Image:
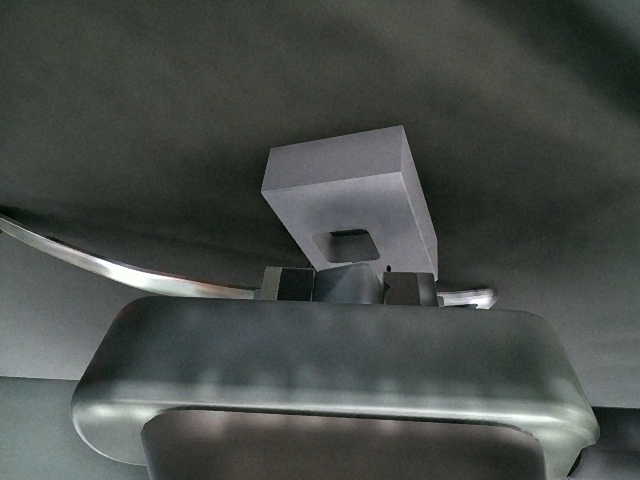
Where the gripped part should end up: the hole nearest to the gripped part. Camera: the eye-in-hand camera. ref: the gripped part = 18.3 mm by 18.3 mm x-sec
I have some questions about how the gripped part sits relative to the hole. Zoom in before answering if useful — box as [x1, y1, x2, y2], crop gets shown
[270, 200, 430, 360]
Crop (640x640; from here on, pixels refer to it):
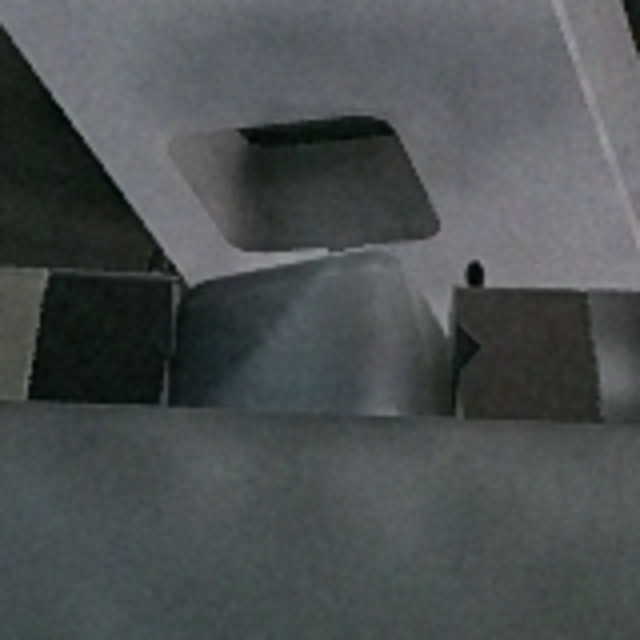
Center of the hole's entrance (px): [306, 188]
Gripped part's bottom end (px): [320, 309]
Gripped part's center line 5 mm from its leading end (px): [319, 363]
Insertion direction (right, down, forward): [0.12, -0.84, 0.53]
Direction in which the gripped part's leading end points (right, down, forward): [0.07, -0.78, 0.62]
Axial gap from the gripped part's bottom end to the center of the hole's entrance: 10.8 mm
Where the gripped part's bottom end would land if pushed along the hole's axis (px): [332, 192]
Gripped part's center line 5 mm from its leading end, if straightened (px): [315, 367]
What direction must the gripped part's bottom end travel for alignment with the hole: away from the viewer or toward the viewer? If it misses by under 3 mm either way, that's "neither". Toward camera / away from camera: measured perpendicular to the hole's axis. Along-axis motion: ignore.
neither
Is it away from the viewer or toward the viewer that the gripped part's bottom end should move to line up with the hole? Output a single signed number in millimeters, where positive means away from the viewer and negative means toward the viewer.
-0.2
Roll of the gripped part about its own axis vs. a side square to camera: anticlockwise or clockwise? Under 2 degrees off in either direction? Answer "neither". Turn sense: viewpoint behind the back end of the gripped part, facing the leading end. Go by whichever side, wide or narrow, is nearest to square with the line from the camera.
Anticlockwise
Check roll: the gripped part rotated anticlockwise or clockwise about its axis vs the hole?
Anticlockwise
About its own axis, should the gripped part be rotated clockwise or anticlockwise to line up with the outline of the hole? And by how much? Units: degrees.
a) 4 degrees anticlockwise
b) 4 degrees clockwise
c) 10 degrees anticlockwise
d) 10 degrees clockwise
b
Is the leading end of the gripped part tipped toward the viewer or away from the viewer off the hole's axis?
Away
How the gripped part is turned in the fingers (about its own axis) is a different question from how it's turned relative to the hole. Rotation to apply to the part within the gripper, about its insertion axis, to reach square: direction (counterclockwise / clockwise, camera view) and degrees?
clockwise, 22°
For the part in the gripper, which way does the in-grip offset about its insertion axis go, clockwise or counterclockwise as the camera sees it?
counterclockwise
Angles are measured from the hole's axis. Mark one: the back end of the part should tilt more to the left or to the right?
left
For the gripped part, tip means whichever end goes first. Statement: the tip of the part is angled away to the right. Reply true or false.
false
